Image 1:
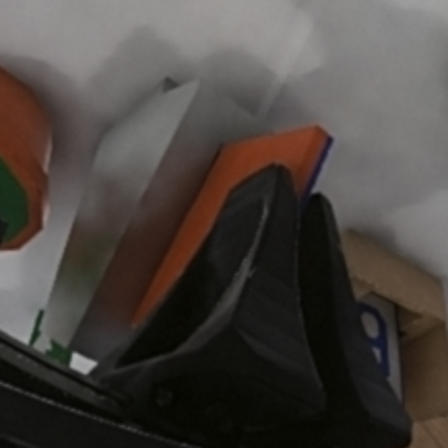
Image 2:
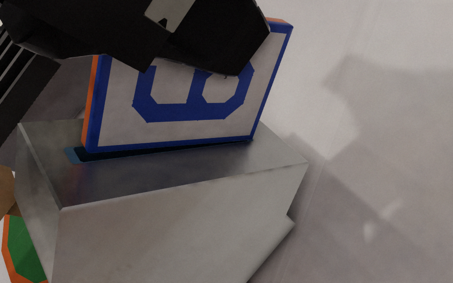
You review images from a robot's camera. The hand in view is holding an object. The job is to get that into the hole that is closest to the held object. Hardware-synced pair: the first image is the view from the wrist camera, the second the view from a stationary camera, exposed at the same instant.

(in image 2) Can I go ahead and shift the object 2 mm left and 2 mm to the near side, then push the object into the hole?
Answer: Not yet. Turn the object 2° counterclockwise, as seen from its back end. Then make that move, and slide it straight in.
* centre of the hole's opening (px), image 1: (185, 245)
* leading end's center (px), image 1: (187, 236)
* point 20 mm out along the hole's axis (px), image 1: (217, 247)
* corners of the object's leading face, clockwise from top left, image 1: (223, 144), (239, 157), (149, 335), (129, 324)
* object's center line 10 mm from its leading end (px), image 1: (202, 236)
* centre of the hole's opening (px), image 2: (170, 143)
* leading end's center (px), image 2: (175, 141)
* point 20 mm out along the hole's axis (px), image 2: (182, 96)
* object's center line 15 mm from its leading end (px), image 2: (185, 106)
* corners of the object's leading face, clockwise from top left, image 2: (79, 141), (242, 130), (253, 140), (87, 154)
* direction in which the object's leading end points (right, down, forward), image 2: [-0.28, 0.83, 0.48]
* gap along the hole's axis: 0 mm
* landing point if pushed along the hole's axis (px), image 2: (175, 141)
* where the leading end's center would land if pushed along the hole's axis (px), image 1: (187, 236)
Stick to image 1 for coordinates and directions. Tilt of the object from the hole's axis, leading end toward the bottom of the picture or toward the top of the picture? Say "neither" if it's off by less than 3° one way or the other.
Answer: neither
